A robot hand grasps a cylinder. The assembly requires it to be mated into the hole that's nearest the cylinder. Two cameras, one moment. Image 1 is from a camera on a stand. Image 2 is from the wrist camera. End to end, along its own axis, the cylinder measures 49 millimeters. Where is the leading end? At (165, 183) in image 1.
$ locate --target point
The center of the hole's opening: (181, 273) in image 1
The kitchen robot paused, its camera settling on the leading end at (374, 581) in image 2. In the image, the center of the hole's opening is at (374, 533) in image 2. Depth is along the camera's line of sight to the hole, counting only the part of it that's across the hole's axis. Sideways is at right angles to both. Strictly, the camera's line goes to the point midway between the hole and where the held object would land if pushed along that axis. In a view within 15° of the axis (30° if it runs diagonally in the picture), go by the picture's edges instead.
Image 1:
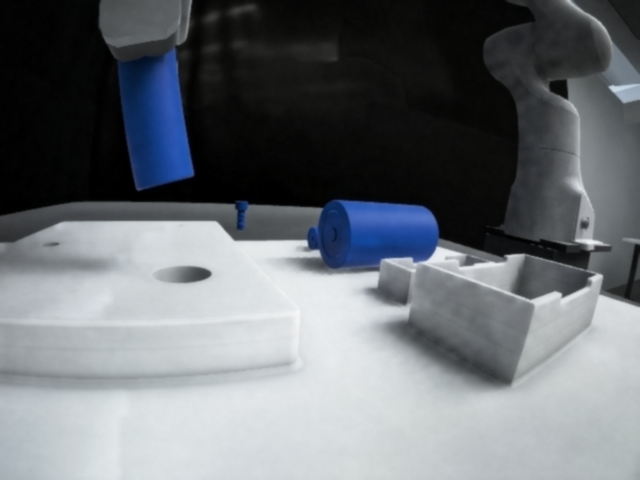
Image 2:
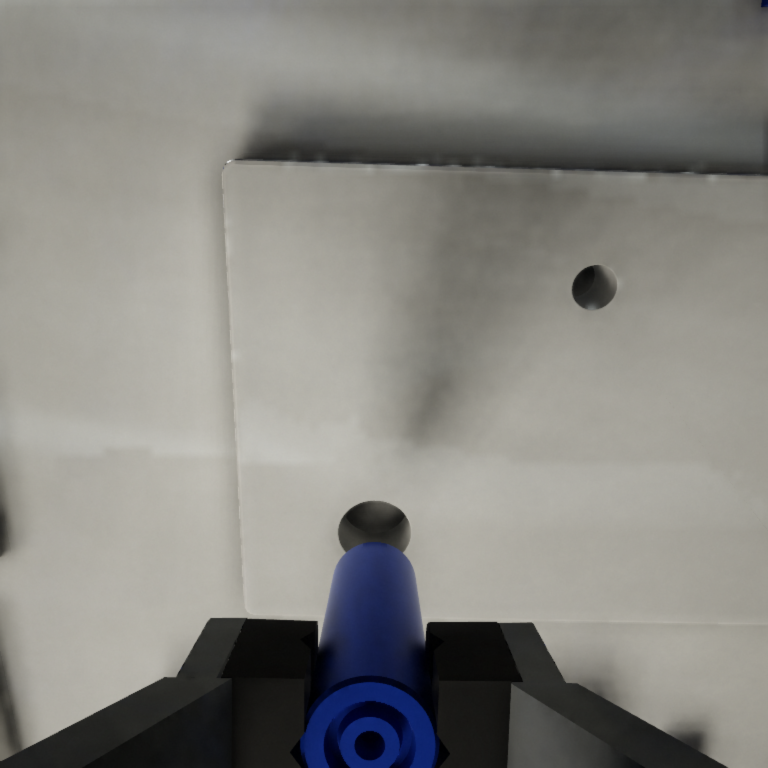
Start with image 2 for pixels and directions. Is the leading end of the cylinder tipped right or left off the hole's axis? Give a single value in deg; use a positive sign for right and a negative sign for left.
0.3
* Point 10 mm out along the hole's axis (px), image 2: (374, 558)
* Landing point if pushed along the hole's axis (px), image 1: (165, 273)
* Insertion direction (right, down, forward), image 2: [-0.01, -0.32, 0.95]
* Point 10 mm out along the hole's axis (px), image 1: (180, 237)
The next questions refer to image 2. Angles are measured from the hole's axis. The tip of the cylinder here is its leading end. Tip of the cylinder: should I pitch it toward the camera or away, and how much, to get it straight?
Toward, 14.9°
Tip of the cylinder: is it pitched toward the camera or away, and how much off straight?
Away, 14.9°
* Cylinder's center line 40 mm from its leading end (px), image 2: (371, 699)
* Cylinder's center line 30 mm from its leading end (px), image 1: (148, 75)
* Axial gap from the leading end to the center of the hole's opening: 24.4 mm
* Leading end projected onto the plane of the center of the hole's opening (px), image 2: (375, 516)
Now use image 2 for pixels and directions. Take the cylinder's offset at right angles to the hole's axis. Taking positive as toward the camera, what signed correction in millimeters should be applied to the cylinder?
-4.5 mm
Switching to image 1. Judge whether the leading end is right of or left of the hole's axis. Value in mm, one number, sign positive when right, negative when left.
-4.5
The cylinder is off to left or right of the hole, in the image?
Left
